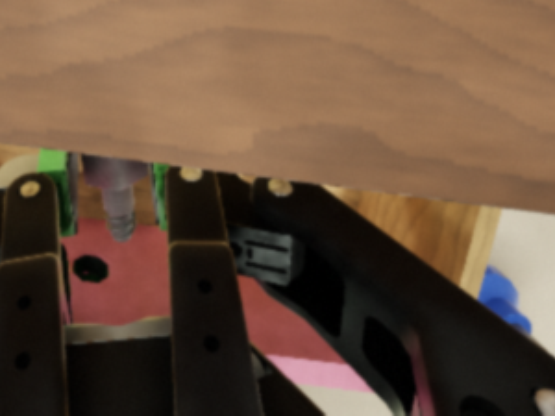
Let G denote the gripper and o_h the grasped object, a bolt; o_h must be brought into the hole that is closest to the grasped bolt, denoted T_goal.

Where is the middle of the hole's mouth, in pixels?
(90, 266)
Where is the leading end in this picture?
(122, 237)
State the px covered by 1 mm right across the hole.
3.2
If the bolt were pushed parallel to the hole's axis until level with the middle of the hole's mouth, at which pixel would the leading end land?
(118, 262)
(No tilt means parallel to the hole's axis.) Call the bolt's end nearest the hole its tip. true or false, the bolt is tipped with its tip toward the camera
false
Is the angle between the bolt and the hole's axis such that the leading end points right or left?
Right
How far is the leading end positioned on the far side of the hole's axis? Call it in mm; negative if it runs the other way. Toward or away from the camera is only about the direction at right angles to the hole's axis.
4
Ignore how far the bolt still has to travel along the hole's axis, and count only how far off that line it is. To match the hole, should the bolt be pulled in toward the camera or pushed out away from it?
Pulled in
